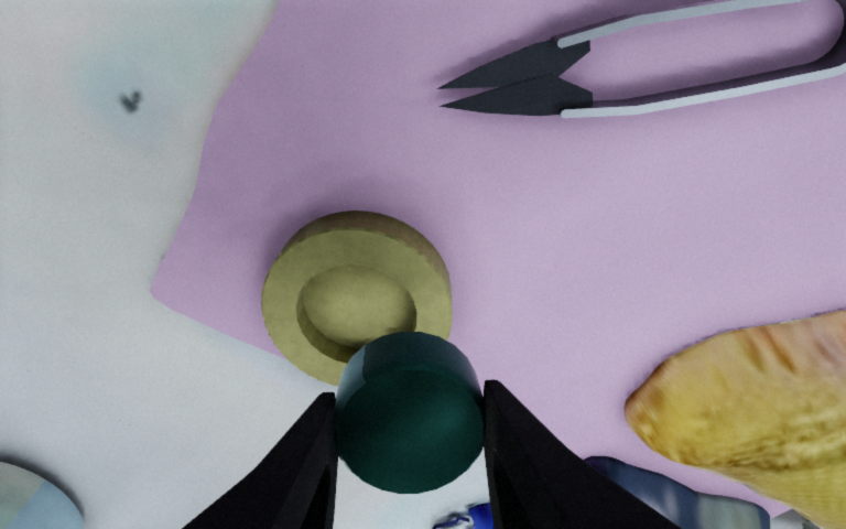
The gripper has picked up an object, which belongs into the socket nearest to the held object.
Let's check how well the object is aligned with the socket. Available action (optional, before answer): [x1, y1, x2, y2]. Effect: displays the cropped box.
[180, 20, 610, 450]
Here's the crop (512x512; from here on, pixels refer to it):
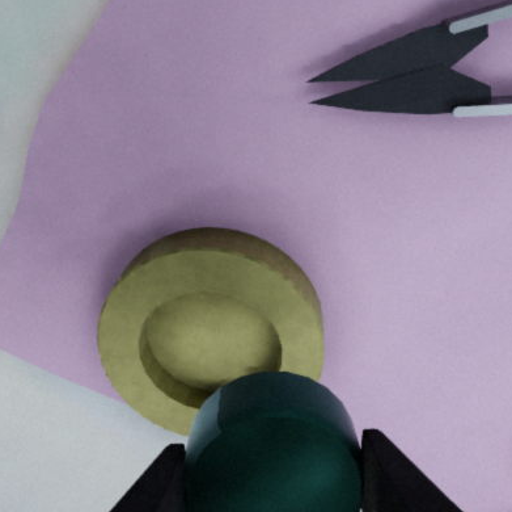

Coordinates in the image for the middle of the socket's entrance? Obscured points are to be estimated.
[210, 353]

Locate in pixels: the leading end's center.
[272, 447]

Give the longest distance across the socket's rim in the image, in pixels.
145 px

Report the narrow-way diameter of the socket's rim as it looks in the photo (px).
120 px

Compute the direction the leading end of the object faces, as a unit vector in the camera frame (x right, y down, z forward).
[-0.05, -0.31, 0.95]

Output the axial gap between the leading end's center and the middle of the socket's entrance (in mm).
38.1 mm

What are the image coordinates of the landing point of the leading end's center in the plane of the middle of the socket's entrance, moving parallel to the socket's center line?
[281, 346]

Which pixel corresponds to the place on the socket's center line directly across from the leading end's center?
[182, 455]

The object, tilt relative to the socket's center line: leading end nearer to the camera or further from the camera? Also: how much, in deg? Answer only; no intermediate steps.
Further, 10°

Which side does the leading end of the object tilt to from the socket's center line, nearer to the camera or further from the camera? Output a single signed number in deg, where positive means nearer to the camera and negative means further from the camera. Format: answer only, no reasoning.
-10

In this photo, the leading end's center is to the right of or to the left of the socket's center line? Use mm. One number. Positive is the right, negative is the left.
17.8

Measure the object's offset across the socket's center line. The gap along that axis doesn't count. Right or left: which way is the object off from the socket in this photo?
It's off to the right.

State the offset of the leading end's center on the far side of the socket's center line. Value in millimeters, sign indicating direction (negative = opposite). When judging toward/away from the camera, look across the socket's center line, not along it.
-6.0

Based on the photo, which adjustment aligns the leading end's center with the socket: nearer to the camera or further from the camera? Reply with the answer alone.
Further

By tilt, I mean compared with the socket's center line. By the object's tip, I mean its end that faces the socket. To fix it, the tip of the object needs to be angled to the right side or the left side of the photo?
It needs to be angled to the right side.
